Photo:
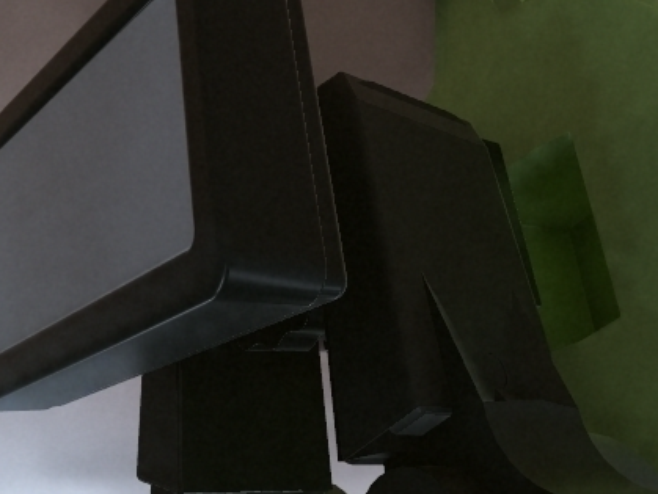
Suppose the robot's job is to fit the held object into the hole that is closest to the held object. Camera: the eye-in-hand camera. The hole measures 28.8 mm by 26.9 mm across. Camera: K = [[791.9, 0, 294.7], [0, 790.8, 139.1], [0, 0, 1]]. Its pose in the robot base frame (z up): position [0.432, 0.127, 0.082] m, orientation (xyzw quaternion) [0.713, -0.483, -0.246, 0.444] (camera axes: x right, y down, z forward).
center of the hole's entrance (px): (520, 258)
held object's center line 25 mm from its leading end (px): (315, 232)
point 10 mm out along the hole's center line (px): (461, 252)
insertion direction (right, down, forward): [0.91, 0.14, 0.40]
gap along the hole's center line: 0.0077 m
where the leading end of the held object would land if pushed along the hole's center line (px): (487, 255)
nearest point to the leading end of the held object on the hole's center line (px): (475, 253)
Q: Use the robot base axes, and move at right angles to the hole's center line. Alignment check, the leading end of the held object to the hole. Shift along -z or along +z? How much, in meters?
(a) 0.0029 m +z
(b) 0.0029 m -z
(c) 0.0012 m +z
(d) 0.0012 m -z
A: a
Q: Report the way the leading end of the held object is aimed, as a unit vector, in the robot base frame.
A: [-0.26, -0.96, -0.09]
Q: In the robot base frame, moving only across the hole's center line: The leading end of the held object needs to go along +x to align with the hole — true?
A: yes
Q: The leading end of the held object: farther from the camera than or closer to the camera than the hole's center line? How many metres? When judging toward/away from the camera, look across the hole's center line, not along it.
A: 0.0073 m farther
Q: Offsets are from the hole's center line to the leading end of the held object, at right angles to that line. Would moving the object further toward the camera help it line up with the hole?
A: Yes
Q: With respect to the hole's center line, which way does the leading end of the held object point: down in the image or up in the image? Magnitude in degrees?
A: 2° down
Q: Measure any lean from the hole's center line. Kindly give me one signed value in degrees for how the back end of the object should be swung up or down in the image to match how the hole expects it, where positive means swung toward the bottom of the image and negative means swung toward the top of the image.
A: +2°
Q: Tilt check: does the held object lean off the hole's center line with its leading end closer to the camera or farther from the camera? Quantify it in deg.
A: 16° farther
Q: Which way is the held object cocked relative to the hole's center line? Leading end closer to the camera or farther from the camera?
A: farther
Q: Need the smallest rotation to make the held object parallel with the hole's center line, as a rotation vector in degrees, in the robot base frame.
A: [-5, 0, 15]
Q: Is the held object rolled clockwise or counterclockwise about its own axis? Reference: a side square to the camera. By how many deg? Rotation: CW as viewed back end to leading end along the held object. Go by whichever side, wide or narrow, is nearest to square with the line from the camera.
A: 24° counterclockwise
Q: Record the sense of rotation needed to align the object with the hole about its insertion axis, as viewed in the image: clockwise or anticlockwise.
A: anticlockwise
